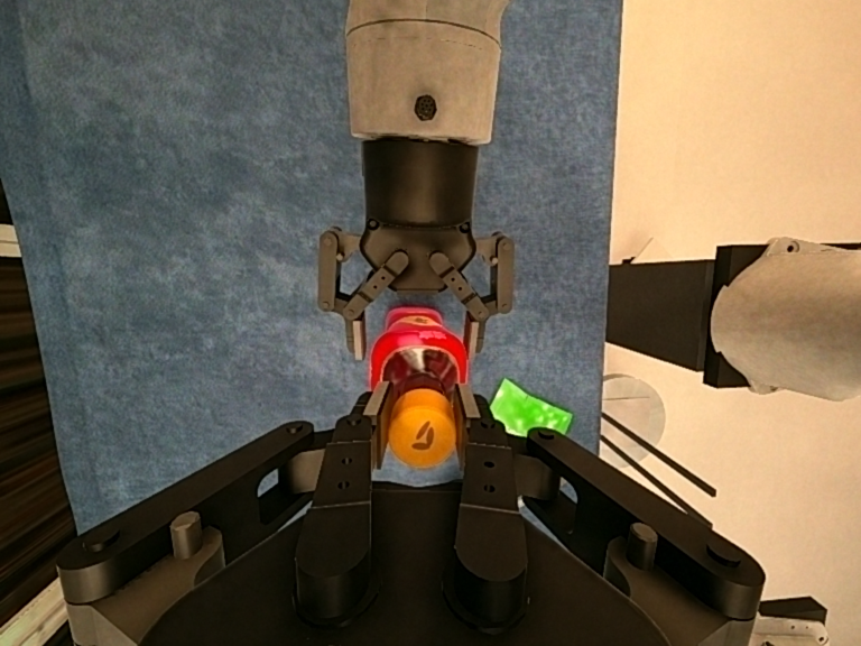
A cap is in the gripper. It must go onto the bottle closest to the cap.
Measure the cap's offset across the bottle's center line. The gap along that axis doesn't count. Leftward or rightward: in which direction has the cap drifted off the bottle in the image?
Leftward
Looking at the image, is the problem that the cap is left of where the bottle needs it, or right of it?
It's left of it.
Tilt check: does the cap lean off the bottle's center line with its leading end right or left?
right
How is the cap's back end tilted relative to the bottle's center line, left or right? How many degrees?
left, 4 degrees
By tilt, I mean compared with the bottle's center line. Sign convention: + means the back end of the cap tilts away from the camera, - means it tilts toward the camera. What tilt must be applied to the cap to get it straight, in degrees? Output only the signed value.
-3
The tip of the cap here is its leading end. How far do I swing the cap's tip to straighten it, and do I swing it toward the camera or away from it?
3°, away from the camera
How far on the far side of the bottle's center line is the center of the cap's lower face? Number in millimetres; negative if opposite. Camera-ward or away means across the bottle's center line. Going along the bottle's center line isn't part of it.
2
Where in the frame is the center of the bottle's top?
(423, 409)
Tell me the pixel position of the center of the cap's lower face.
(422, 417)
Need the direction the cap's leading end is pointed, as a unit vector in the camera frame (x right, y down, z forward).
[-0.01, -0.21, 0.98]
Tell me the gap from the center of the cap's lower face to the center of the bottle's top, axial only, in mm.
5 mm
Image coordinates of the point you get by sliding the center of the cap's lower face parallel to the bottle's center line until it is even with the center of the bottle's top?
(422, 414)
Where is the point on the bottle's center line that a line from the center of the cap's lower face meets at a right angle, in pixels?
(424, 412)
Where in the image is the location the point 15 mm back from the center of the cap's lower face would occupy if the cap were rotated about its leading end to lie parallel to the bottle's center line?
(424, 432)
